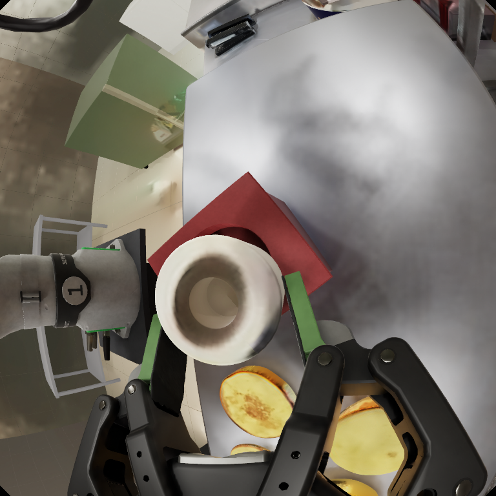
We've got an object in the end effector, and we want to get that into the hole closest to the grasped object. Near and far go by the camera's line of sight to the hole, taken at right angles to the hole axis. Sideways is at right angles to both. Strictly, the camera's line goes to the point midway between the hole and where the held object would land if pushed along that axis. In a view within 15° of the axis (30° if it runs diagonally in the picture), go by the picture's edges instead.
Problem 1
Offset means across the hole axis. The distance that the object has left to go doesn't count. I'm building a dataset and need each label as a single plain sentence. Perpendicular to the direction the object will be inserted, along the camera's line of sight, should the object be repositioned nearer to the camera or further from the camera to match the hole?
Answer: It should be repositioned further from the camera.

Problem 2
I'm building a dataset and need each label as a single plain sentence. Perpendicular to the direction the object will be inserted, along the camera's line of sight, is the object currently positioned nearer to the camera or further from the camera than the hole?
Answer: It is positioned nearer to the camera.

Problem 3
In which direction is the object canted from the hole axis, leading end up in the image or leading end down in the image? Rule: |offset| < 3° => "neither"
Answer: neither

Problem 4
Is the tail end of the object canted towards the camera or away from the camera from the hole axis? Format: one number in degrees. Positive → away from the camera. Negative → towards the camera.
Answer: -1

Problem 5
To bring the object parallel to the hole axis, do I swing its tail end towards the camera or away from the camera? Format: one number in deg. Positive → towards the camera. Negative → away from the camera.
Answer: -1

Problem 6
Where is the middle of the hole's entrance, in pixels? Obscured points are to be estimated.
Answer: (225, 271)

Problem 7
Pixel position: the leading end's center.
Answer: (237, 289)

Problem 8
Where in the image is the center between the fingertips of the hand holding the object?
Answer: (228, 304)

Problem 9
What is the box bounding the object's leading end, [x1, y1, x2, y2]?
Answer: [193, 242, 284, 334]

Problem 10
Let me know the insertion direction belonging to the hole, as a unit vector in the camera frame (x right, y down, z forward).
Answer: [0.19, 0.02, 0.98]

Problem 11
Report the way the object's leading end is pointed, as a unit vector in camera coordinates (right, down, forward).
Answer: [0.18, 0.04, 0.98]

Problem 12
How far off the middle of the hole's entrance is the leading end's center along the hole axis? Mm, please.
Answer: 4.0 mm

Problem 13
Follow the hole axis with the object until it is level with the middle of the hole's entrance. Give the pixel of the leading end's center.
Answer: (238, 288)

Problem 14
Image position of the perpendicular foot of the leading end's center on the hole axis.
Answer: (223, 272)
